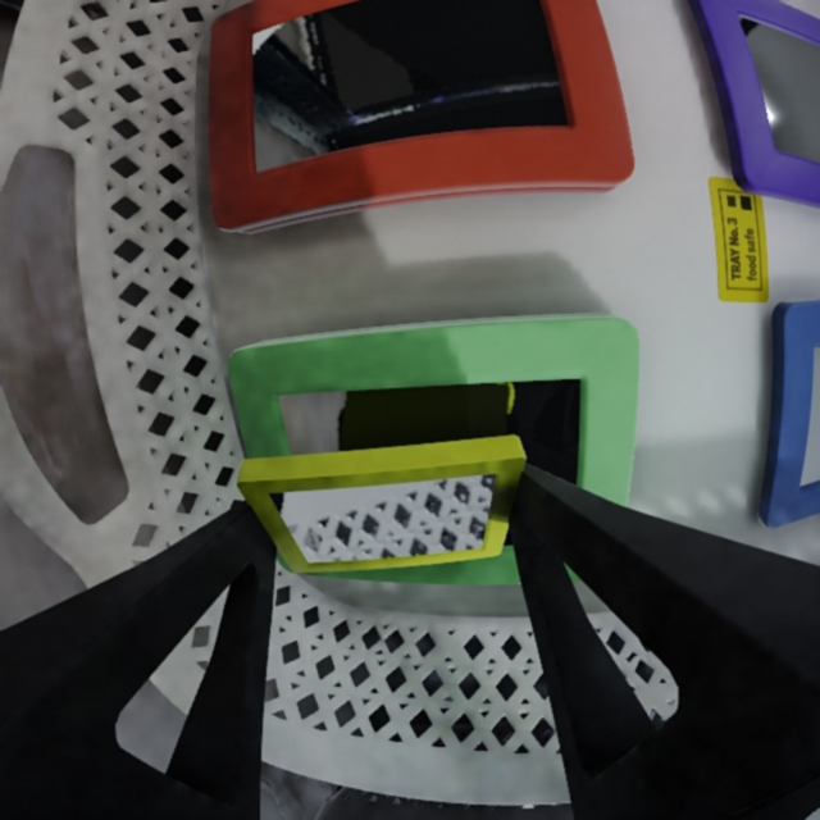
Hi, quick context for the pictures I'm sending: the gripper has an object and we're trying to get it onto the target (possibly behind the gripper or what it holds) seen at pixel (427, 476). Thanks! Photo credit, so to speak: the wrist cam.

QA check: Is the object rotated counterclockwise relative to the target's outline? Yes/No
No
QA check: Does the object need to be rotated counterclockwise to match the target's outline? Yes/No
Yes
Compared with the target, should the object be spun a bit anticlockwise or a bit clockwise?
anticlockwise
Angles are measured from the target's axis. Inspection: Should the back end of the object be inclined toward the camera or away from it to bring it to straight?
The back end should be inclined 20° toward the camera.
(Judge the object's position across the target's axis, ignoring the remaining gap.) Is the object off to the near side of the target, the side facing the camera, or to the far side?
far
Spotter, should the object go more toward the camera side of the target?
Yes
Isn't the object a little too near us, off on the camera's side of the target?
No
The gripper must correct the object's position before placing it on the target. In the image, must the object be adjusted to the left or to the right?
To the right
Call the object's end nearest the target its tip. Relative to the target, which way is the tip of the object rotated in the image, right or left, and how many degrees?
Left, 22 degrees
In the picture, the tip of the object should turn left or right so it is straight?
right
